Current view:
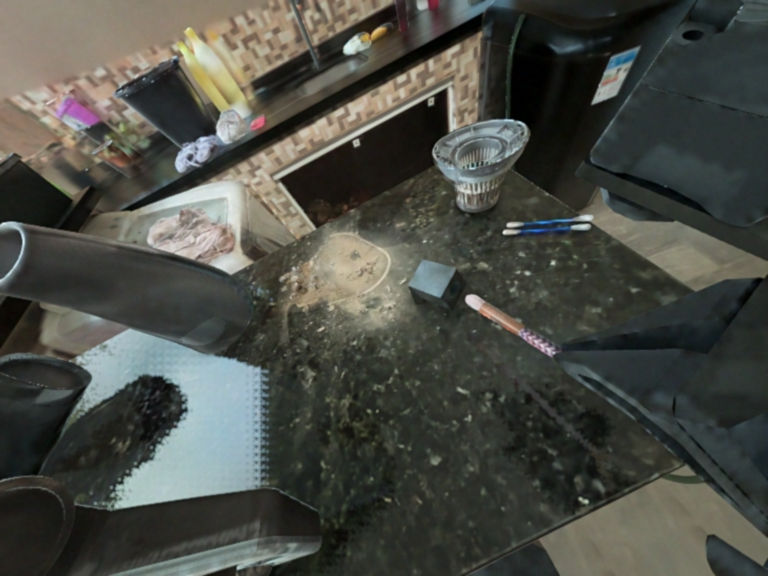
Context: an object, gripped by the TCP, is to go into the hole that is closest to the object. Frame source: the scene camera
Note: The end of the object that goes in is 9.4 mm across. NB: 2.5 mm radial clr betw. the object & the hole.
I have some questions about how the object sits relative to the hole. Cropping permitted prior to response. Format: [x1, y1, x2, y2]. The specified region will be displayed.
[420, 250, 520, 350]
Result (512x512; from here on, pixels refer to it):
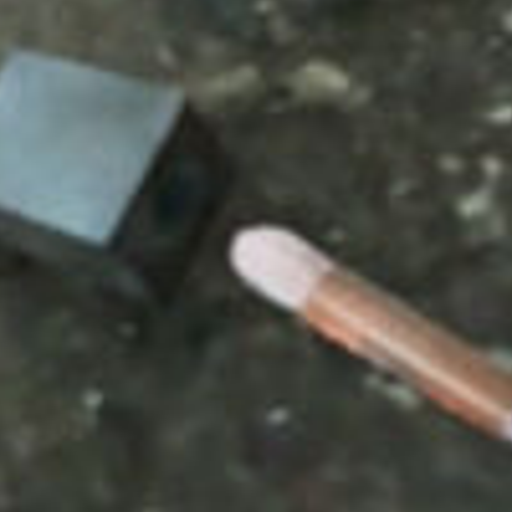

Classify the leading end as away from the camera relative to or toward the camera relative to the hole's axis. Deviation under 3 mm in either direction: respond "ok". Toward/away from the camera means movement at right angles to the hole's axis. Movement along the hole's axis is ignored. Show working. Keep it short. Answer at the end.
Leading end at [239, 241], hole at [178, 204]
Gap along the axis ≈ 13.0 mm
Pushed straight in, it lands at [168, 216]
Its miss has a component of 4.3 px toward the camera
Scale that way ≈ 3.1 px/mm
Offset = 4.3 / 3.1 = 1.4 mm
=> ok

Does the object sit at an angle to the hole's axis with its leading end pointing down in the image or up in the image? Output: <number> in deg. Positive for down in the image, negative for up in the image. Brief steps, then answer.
Leading end at [239, 241]
30 mm back along its center line: [409, 345]
If it were straight, that would be at [431, 307]
The difference has a component of 43.6 px down in the image
At about 7.15 px/mm, that's 43.6 / 7.15 = 6.1 mm
Its tail end leans asin(6.1 / 30) = 12° that way, so its leading end points up in the image
=> -12
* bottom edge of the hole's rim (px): [162, 246]
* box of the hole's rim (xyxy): [151, 162, 204, 245]
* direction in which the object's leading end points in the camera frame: [-0.55, -0.46, 0.70]
